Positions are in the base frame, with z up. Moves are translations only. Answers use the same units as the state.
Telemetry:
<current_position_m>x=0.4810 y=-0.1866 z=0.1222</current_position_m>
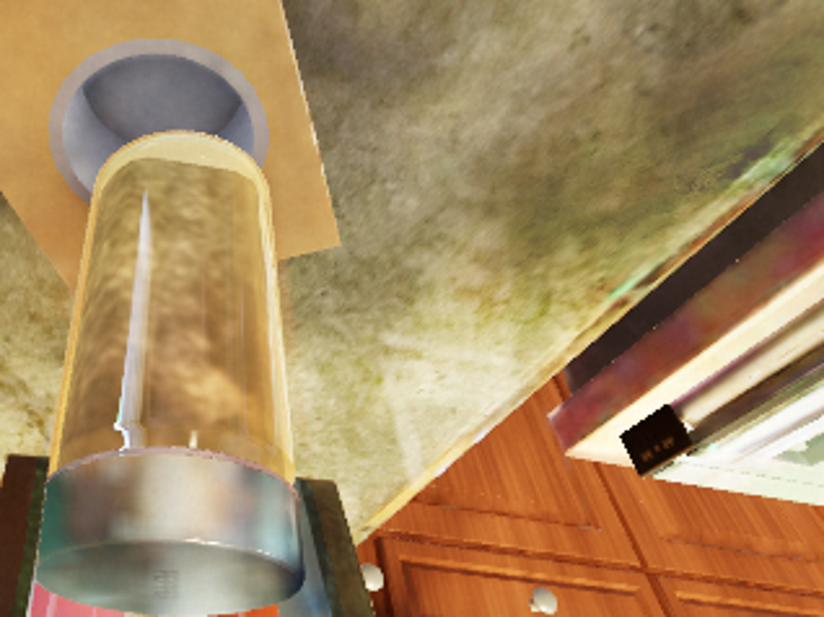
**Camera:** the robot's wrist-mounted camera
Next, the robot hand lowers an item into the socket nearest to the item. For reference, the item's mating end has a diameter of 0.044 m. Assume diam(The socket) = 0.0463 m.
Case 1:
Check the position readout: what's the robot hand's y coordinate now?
-0.1866
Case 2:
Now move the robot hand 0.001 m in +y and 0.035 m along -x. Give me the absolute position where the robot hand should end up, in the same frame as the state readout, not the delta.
x=0.4460 y=-0.1856 z=0.1222
